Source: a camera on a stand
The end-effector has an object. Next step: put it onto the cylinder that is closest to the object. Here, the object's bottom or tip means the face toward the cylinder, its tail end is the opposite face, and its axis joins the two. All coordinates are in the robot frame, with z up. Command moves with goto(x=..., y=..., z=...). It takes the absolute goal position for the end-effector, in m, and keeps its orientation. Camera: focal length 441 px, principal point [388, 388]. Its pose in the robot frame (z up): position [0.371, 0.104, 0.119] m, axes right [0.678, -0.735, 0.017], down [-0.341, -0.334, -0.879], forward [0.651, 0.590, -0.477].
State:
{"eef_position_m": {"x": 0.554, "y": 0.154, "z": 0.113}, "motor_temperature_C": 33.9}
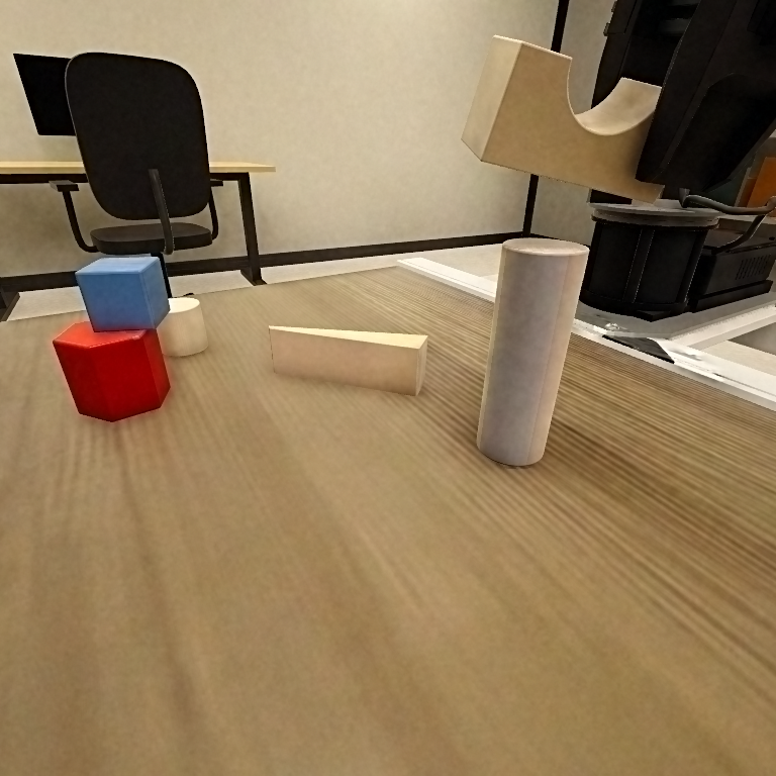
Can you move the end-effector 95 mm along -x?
goto(x=0.459, y=0.154, z=0.113)
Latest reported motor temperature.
33.9 C
